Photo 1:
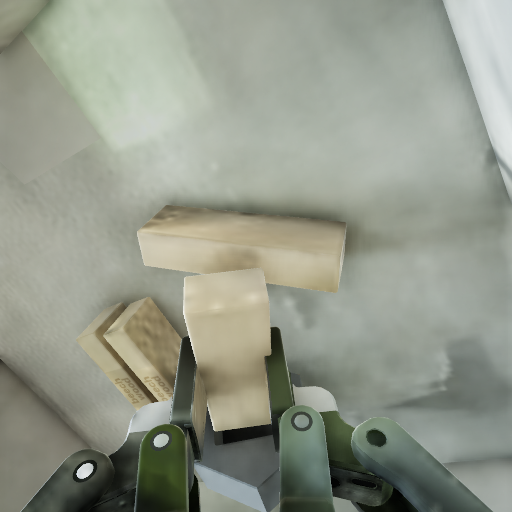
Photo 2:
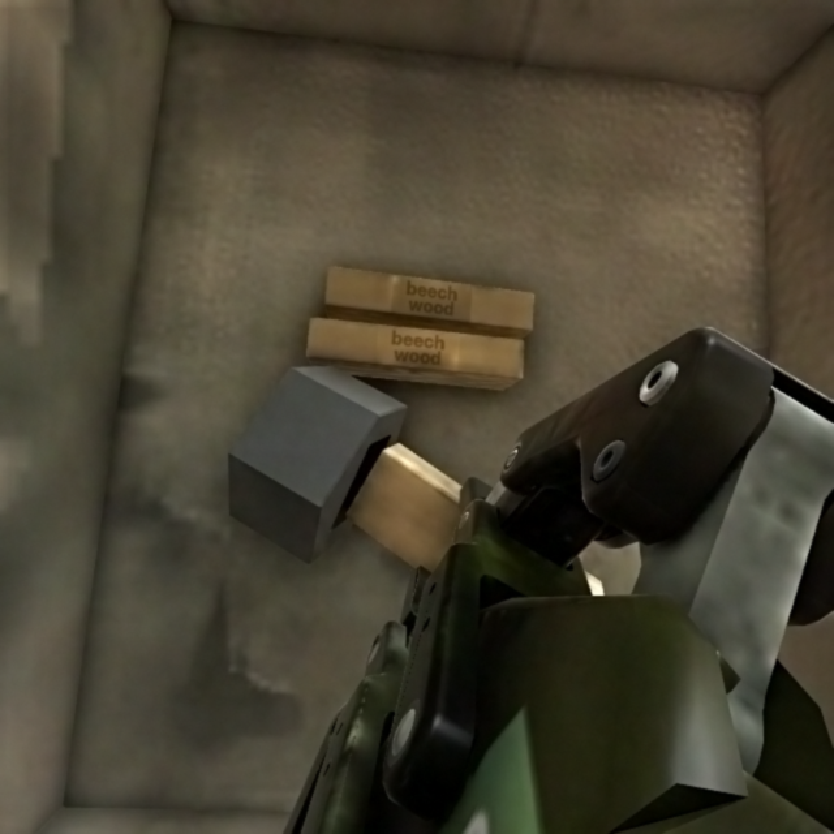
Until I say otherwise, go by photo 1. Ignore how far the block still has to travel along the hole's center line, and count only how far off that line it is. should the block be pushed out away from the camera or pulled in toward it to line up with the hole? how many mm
pulled in toward the camera, 1.6 mm
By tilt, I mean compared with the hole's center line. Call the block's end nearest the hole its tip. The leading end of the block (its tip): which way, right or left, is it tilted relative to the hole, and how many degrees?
Left, 4°
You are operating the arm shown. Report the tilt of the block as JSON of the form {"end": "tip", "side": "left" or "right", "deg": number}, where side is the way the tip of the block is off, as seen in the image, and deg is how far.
{"end": "tip", "side": "left", "deg": 4}
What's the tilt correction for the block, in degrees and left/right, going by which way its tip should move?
4° right
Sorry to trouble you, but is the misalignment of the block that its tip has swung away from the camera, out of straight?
Yes
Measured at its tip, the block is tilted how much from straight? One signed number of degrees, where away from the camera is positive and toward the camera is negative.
+2°
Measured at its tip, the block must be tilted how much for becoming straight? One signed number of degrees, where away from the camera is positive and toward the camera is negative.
-2°
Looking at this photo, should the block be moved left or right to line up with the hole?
It should be moved right.
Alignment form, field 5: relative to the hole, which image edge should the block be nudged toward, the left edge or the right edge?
Right edge
